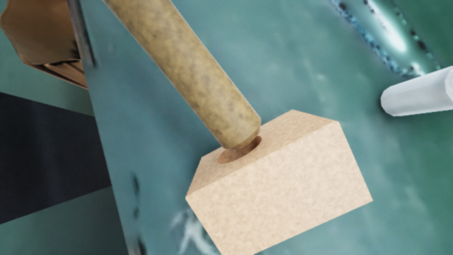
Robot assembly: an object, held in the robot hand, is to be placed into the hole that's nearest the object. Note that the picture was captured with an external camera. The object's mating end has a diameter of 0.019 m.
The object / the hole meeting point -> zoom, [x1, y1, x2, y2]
[120, 0, 340, 220]
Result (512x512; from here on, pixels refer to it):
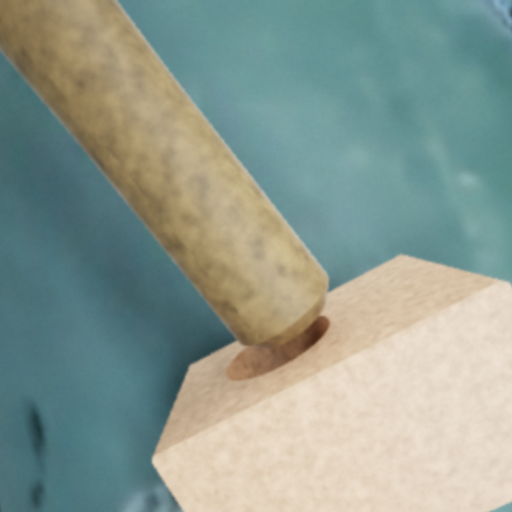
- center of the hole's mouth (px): (276, 345)
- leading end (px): (292, 320)
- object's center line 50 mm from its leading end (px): (89, 67)
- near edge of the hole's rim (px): (284, 364)
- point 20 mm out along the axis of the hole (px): (223, 251)
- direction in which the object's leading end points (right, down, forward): [0.62, 0.75, 0.24]
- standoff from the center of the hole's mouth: 4.0 mm
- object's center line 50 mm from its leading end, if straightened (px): (142, 45)
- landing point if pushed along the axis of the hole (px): (303, 339)
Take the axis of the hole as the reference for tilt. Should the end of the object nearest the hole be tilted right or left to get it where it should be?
left
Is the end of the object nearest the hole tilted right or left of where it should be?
right
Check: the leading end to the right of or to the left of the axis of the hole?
right
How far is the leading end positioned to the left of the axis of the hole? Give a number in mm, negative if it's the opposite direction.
-4.8
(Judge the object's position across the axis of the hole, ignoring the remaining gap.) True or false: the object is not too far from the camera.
True
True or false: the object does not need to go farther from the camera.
False
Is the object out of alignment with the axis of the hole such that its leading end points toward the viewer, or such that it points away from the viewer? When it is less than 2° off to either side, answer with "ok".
away
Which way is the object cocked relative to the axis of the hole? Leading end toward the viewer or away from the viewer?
away
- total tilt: 11°
